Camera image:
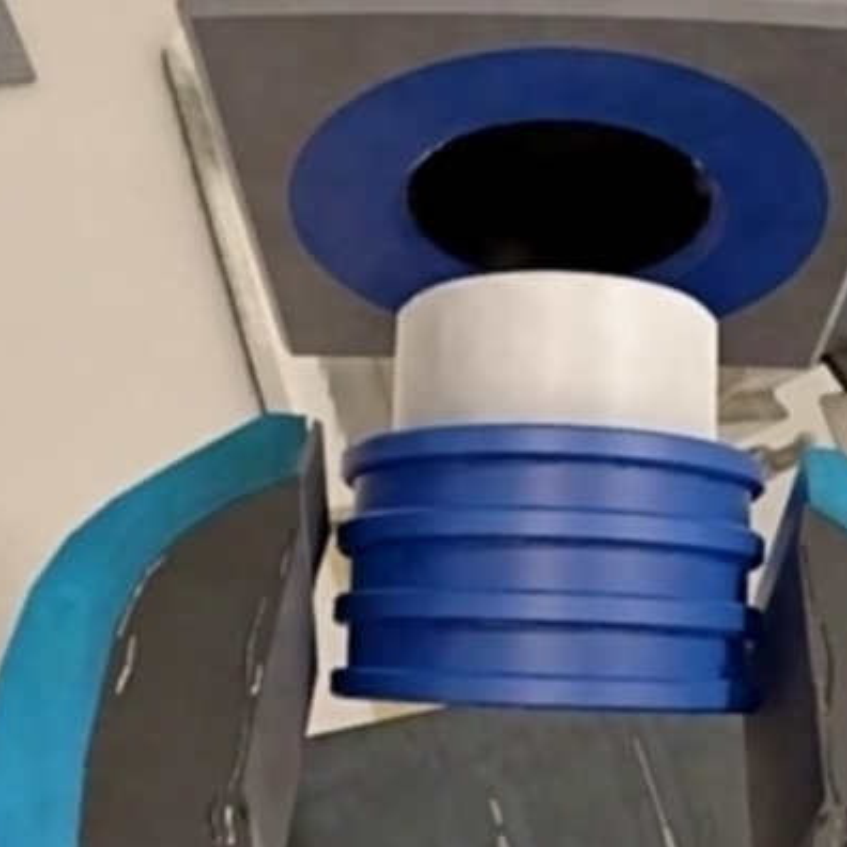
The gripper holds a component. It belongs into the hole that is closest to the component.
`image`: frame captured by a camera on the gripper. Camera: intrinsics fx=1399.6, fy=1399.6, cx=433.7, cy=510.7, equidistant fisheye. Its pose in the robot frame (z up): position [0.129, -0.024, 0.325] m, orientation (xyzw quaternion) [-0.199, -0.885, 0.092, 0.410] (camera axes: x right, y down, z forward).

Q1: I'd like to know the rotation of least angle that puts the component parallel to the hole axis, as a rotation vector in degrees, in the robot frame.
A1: [8, -6, -9]
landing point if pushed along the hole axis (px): [558, 203]
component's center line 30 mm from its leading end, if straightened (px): [553, 601]

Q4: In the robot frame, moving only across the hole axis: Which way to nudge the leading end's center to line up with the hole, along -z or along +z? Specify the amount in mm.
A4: -z, 2.0 mm
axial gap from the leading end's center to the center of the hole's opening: 13.6 mm

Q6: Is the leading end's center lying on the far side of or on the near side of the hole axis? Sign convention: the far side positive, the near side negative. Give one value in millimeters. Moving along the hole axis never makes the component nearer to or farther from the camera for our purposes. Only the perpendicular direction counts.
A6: -3.0

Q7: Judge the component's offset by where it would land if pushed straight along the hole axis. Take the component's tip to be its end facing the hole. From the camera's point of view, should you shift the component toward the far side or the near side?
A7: The far side
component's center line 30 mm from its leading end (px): [548, 614]

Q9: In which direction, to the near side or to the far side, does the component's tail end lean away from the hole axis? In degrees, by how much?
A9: far side, 13.7°
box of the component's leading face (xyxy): [399, 269, 715, 353]
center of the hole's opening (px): [557, 219]

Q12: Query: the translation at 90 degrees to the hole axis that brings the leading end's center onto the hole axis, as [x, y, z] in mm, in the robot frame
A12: [-2.0, 1.1, -2.0]
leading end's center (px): [557, 315]
